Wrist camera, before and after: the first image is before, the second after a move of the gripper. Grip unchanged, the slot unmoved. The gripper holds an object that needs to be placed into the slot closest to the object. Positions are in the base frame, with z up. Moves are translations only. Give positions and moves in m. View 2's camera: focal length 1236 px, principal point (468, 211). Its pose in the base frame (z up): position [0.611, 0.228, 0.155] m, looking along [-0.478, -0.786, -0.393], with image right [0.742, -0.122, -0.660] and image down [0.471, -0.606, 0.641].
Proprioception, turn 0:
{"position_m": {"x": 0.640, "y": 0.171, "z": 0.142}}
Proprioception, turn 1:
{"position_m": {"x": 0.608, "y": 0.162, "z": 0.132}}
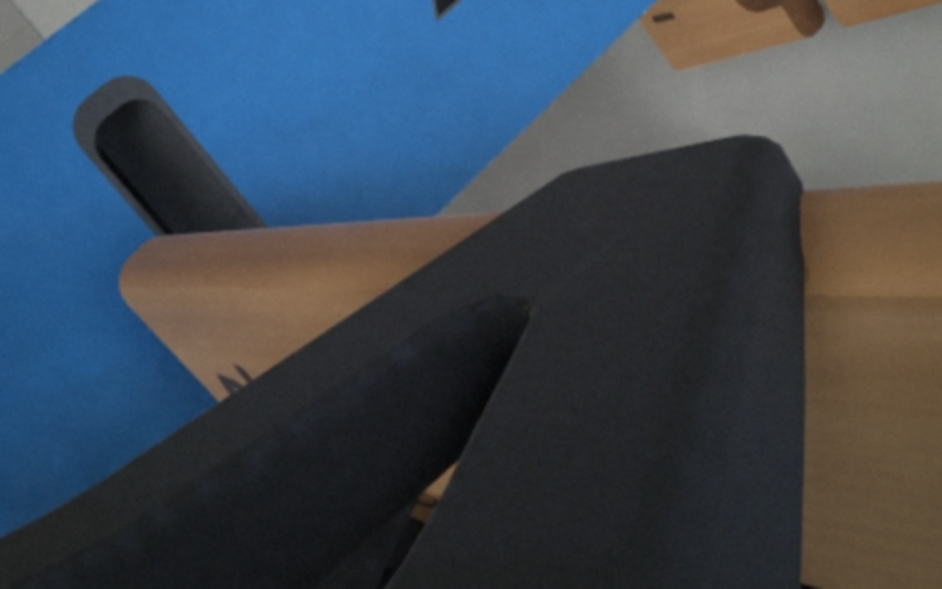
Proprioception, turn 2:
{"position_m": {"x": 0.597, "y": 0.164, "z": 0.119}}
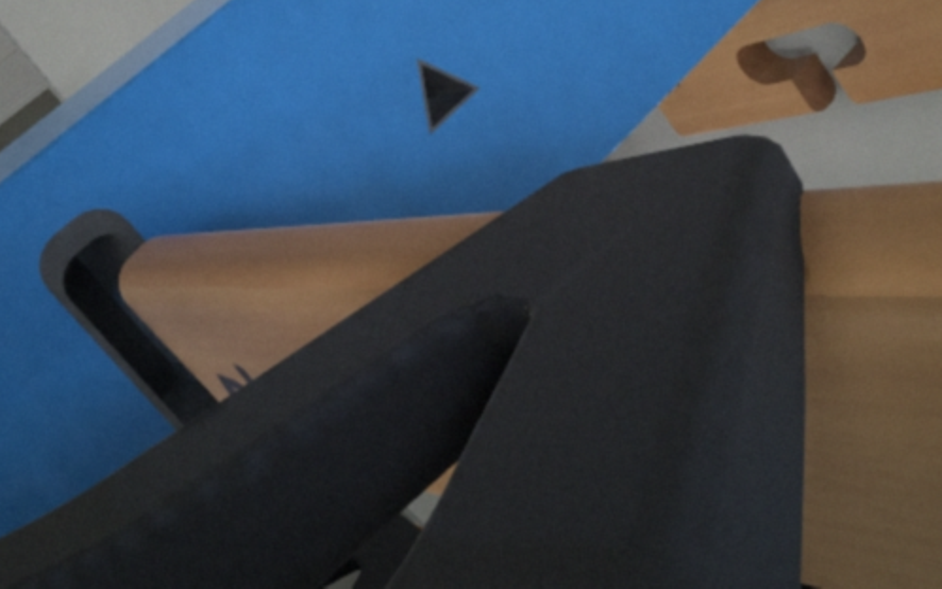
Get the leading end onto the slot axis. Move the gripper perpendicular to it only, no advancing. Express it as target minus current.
{"x": -0.001, "y": 0.001, "z": 0.002}

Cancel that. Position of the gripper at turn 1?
{"x": 0.608, "y": 0.162, "z": 0.132}
